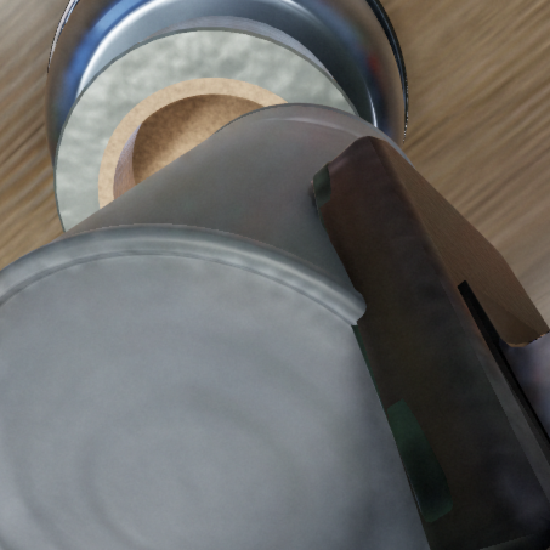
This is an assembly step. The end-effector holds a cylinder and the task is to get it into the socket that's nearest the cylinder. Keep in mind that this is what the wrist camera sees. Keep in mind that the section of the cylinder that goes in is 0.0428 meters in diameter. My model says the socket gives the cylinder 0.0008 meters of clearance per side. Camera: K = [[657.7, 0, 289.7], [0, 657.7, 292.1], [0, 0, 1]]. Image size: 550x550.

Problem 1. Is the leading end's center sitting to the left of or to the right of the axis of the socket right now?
Right
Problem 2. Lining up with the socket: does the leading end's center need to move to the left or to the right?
Left
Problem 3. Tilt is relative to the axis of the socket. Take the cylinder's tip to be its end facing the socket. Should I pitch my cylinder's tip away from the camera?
No.
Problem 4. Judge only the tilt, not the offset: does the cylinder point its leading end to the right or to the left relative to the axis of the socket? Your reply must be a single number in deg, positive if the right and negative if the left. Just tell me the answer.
12
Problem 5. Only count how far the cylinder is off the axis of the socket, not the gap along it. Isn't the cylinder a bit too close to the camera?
Yes
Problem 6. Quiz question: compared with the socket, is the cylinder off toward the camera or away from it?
Toward it
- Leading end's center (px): (300, 236)
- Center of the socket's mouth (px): (218, 200)
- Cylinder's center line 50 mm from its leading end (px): (225, 400)
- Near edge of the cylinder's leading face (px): (304, 101)
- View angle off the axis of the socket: 18 degrees
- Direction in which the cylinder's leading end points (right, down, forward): [0.16, -0.39, 0.91]
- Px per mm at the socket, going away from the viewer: 4.5
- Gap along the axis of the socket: 36 mm
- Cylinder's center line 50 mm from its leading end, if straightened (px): (334, 422)
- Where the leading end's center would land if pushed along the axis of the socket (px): (289, 176)
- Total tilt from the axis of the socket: 12 degrees
